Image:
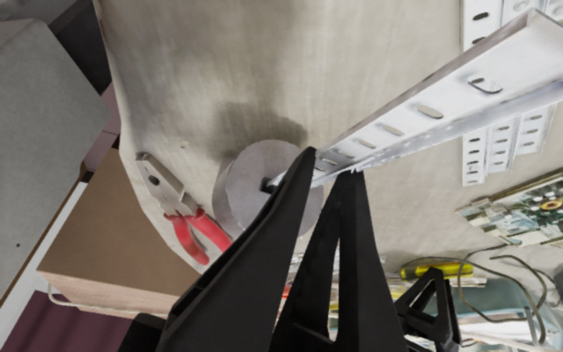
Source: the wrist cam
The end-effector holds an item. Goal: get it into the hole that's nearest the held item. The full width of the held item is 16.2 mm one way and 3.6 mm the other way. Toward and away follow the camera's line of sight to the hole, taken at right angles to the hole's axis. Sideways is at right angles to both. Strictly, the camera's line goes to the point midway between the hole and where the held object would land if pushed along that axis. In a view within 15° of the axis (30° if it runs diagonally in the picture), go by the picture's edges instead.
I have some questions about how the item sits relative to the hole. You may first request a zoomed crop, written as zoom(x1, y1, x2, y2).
zoom(220, 150, 320, 250)
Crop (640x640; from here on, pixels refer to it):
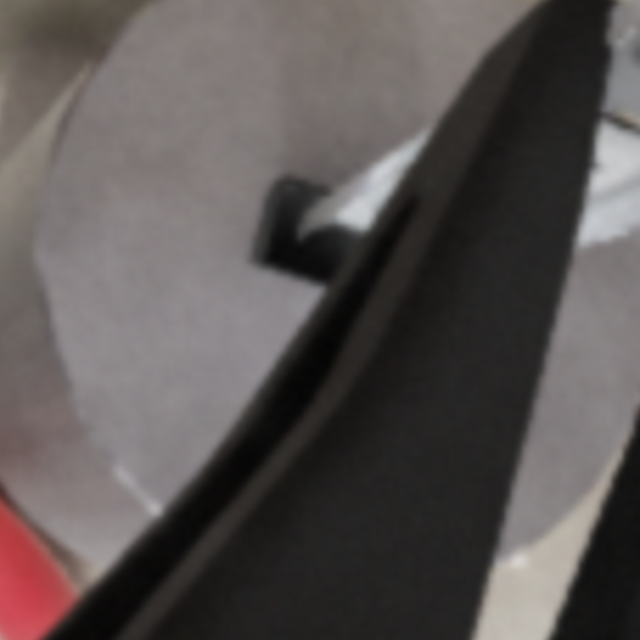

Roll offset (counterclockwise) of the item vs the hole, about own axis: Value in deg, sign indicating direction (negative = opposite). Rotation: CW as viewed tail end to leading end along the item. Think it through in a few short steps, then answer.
Across its leading end, its midline runs from (301, 221) to (448, 280)
Matched to the hole, that would run from (299, 227) to (449, 275)
So it's rolled about 4° clockwise
Final answer: -4

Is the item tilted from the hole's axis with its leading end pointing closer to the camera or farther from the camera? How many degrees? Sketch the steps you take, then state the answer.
Leading end at (375, 251)
50 mm back along its center line: (541, 169)
If it were straight, that would be at (606, 149)
The difference has a component of 66.0 px closer to the camera
At about 11.67 px/mm, that's 66.0 / 11.67 = 5.7 mm
Its tail end leans asin(5.7 / 50) = 7° that way, so its leading end points farther from the camera
Final answer: 7 degrees farther
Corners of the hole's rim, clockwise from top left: (285, 180), (475, 247), (455, 327), (263, 262)
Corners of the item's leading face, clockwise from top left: (307, 205), (453, 264), (442, 297), (295, 238)
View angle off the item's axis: 16 degrees
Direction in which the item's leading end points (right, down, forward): [-0.26, 0.16, 0.95]
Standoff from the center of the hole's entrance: 0.9 mm
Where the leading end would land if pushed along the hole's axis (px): (372, 252)
